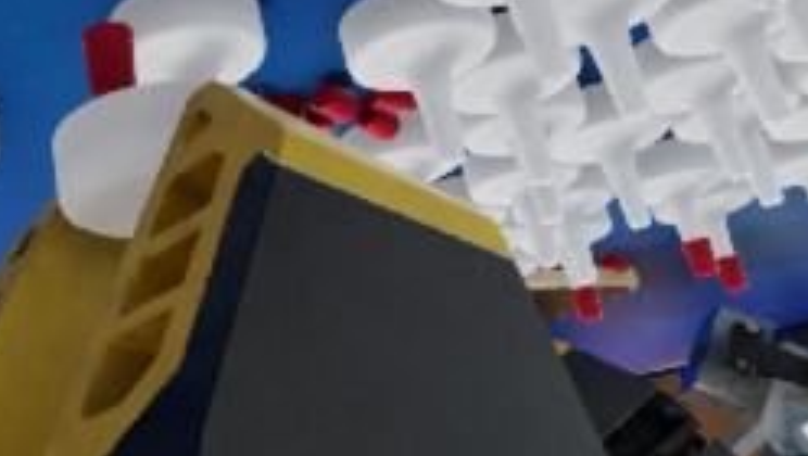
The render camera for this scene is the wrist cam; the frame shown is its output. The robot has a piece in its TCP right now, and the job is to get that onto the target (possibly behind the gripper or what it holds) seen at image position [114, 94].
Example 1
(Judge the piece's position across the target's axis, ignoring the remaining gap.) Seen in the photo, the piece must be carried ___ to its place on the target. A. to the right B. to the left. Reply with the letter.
B
